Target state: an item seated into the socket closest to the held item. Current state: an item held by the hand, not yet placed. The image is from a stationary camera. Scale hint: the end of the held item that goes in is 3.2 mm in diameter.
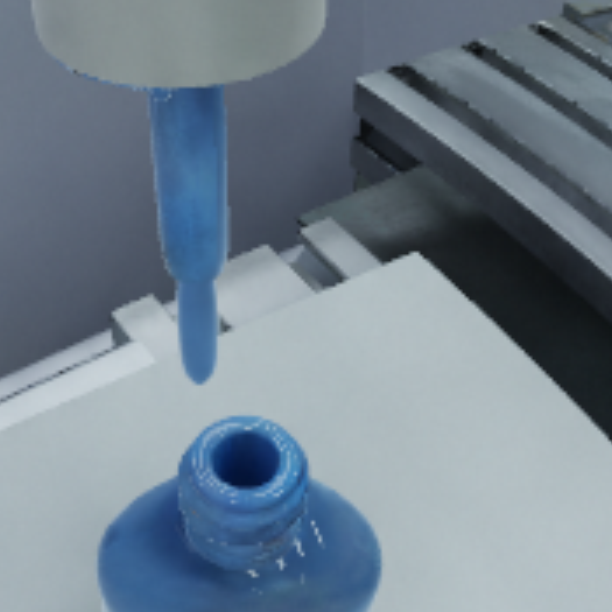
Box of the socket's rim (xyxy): [212, 431, 278, 486]
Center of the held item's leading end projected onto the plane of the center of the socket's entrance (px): (201, 449)
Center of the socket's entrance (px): (245, 458)
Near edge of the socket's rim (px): (245, 487)
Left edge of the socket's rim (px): (211, 458)
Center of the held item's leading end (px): (199, 378)
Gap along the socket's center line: 10.2 mm
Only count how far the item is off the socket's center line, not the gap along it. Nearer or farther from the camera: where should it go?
nearer
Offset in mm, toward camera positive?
-1.0 mm
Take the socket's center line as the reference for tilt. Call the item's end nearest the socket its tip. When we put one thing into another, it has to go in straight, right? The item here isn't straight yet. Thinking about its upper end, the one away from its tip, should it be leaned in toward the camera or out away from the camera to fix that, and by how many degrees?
Out away from the camera, 2 degrees.
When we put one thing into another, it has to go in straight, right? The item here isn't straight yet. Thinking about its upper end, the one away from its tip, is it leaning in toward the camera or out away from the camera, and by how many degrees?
In toward the camera, 2 degrees.
